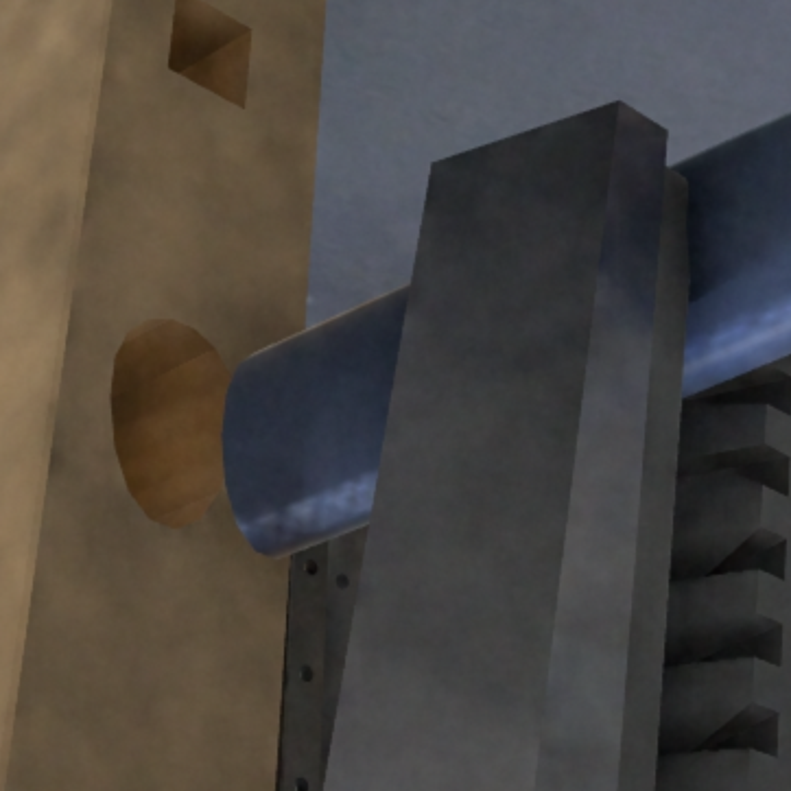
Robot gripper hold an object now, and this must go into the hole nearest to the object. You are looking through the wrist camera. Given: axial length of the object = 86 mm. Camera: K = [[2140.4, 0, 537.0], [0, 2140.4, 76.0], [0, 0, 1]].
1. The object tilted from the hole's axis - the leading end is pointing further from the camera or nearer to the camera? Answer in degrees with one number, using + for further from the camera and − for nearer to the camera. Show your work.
If it were straight, the object would be seen about 46° from end-on
It's seen about 45° from end-on
Its back end leans 46 - 45 = 1° nearer to the camera, so its leading end points further from the camera
=> 1
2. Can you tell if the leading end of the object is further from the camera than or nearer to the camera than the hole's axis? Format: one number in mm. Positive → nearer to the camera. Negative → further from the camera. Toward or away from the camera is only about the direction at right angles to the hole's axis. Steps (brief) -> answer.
Leading end at (266, 456), hole at (172, 421)
Gap along the axis ≈ 10.8 mm
Pushed straight in, it lands at (146, 508)
Its miss has a component of 58.2 px nearer to the camera
Scale that way ≈ 12.2 px/mm
Offset = 58.2 / 12.2 = 4.8 mm
=> 4.8
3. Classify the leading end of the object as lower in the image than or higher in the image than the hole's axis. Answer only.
lower
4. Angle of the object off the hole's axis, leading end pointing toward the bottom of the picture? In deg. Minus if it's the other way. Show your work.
Leading end at (266, 456)
30 mm back along its center line: (668, 289)
If it were straight, that would be at (671, 283)
The difference has a component of 4.4 px toward the bottom of the picture
At about 20.26 px/mm, that's 4.4 / 20.26 = 0.2 mm
Its back end leans asin(0.2 / 30) = 0° that way
=> 0
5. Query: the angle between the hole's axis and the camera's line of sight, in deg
44°
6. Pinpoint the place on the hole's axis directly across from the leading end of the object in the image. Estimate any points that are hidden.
(290, 367)
